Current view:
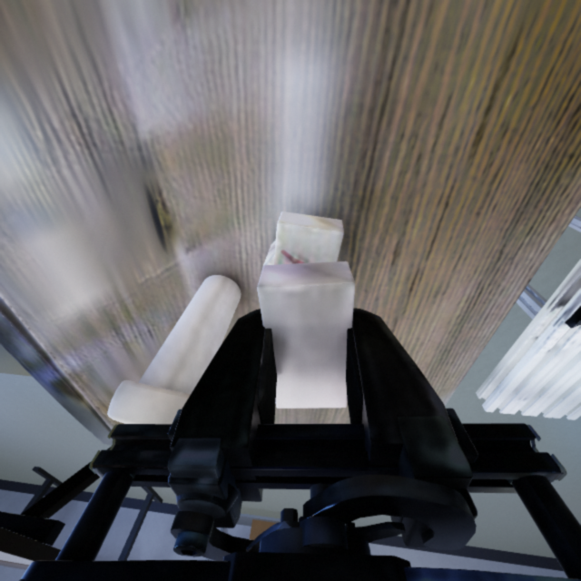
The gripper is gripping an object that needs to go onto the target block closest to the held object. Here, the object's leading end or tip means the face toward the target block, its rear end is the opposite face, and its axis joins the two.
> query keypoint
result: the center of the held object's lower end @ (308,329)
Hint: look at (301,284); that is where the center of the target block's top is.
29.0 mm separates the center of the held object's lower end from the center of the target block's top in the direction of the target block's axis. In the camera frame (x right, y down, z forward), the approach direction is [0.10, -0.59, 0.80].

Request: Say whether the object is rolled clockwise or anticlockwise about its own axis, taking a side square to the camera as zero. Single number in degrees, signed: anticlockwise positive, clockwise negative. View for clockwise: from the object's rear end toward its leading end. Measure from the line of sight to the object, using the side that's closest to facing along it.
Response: 1

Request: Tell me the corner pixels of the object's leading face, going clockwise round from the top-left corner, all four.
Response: (263,264), (347,260), (342,377), (279,378)

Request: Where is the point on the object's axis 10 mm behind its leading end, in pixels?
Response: (308,346)

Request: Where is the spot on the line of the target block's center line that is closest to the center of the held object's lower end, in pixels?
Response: (296,325)

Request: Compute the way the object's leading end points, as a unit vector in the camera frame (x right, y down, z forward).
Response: [0.04, -0.52, 0.85]

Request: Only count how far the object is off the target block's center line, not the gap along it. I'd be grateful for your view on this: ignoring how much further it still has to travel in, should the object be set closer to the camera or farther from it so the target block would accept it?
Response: closer

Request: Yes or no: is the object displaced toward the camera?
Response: No

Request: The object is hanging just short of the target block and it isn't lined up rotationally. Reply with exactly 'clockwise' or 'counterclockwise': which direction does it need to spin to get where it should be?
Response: clockwise

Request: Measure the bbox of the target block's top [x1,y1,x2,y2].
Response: [268, 222, 346, 331]

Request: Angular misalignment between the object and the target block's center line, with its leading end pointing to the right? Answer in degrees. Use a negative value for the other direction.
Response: -4

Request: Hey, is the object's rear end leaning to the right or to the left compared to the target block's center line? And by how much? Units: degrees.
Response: 4° right

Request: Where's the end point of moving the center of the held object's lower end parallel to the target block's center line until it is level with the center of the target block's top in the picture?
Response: (310,287)

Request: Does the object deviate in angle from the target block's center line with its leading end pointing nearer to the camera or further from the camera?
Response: further

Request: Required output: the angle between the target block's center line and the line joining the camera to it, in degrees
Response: 35

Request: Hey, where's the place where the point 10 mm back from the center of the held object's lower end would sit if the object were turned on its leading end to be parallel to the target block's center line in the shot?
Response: (306,348)
